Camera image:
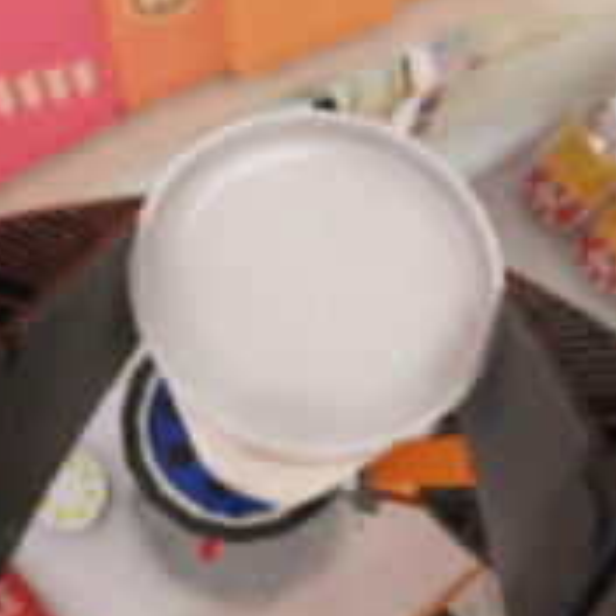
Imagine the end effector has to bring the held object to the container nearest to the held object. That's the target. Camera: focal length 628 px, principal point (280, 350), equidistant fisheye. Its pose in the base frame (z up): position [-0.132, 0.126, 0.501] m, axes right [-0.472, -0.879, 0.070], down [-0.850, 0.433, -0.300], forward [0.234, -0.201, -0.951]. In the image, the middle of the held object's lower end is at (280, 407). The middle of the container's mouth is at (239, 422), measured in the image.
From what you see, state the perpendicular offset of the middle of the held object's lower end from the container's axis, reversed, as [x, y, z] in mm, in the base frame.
[2.7, 13.3, 0.0]
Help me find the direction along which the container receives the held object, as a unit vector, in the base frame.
[0.00, 0.00, -1.00]
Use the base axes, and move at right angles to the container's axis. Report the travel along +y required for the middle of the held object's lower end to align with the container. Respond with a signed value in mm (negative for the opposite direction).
13.3
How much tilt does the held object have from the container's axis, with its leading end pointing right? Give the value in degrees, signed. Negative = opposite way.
0.4
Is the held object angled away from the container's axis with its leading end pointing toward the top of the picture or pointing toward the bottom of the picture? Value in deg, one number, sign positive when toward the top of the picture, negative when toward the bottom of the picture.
-0.4
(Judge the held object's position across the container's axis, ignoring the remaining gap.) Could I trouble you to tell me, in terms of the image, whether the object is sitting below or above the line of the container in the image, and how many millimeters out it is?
Above, 3.9 mm
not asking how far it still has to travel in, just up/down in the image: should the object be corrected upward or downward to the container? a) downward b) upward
a
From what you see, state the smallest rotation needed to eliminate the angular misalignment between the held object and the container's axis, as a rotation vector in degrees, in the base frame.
[0, -1, 0]
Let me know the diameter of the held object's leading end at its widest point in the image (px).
191 px
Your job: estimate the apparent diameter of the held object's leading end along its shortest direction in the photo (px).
184 px
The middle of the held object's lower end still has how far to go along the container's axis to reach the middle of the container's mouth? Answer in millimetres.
Unclear when looking along the axis: probably 0 to 16 mm. A look from the side would help.
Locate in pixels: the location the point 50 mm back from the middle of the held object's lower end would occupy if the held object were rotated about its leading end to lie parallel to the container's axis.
(295, 363)
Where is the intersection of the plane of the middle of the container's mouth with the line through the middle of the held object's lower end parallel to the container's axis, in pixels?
(279, 411)
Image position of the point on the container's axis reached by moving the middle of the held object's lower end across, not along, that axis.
(239, 418)
